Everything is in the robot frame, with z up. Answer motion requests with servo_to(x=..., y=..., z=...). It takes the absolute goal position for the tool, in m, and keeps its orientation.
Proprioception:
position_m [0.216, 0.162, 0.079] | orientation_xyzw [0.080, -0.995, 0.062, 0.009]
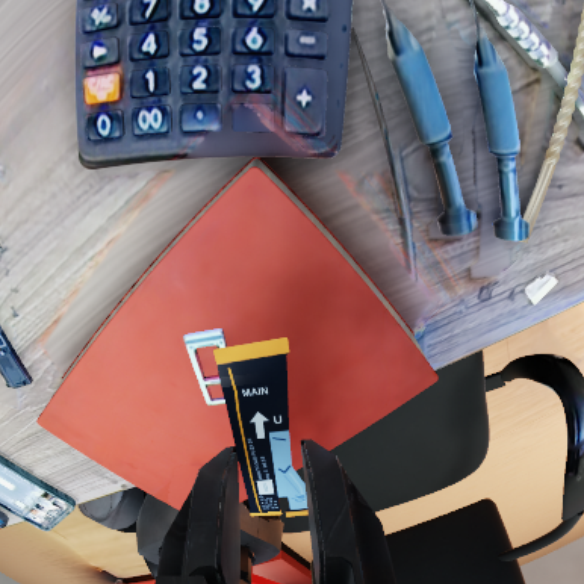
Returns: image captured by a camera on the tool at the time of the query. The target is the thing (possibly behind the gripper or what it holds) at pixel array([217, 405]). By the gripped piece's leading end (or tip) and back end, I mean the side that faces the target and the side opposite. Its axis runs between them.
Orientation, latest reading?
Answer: [0.080, -0.995, 0.062, 0.009]
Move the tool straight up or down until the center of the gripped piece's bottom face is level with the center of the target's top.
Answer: servo_to(x=0.216, y=0.162, z=0.038)
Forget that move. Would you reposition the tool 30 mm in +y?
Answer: servo_to(x=0.216, y=0.192, z=0.079)
